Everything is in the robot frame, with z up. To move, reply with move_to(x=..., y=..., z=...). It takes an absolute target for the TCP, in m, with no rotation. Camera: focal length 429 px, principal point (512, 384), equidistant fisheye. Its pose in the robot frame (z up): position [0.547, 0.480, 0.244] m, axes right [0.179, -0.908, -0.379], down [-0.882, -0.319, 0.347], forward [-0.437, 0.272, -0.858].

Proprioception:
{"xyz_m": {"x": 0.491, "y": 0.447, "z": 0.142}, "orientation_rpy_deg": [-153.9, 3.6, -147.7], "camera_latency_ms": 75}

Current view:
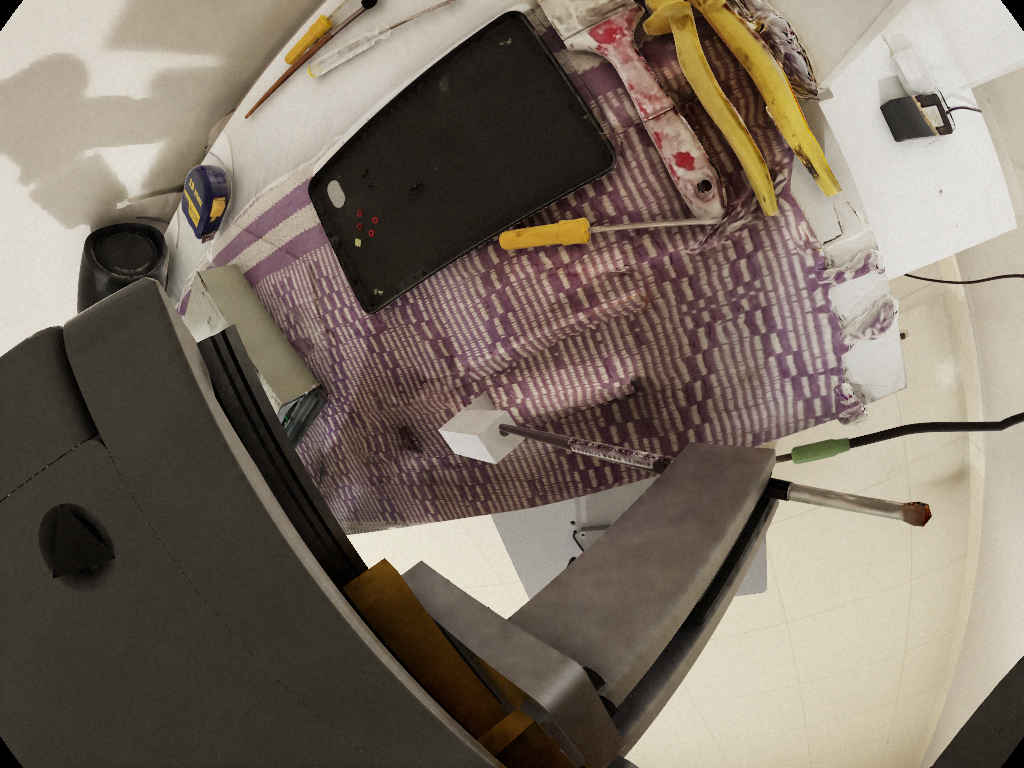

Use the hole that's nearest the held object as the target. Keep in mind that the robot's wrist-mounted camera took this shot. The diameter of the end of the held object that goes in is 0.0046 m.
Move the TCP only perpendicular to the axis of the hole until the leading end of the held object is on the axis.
move_to(x=0.488, y=0.441, z=0.137)

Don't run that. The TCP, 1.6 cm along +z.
move_to(x=0.491, y=0.447, z=0.158)
